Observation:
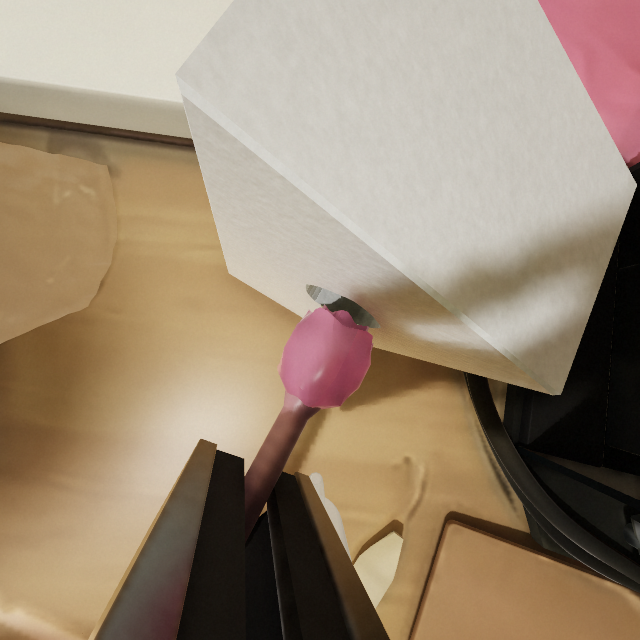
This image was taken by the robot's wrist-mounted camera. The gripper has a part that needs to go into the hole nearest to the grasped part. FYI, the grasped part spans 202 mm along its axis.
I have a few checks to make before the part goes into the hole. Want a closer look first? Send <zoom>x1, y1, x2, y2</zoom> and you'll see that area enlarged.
<zoom>250, 170, 530, 450</zoom>
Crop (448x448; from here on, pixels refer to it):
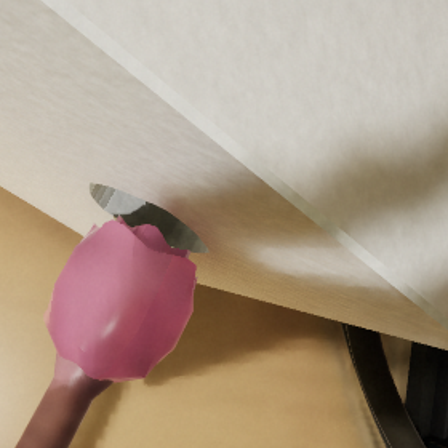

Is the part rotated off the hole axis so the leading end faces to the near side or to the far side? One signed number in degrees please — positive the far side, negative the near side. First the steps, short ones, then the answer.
If it were straight, the part would be seen about 78° from end-on
It's seen about 79° from end-on
Its rear end leans 79 - 78 = 1° to the far side, so its leading end points to the near side
Answer: -1

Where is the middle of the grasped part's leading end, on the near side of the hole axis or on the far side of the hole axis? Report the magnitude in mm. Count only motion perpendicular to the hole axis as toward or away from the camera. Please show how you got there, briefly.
Leading end at (153, 235), hole at (145, 221)
Gap along the axis ≈ 1.4 mm
Pushed straight in, it lands at (157, 228)
Its miss has a component of 0.5 px to the far side
Scale that way ≈ 1.44 px/mm
Offset = 0.5 / 1.44 = 0.3 mm
Answer: far side, 0.3 mm

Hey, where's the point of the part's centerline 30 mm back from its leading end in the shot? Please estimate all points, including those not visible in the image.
(60, 412)

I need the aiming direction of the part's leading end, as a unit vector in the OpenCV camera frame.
[0.47, -0.87, 0.13]

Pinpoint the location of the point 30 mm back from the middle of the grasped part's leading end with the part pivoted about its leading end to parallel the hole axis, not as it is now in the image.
(58, 412)
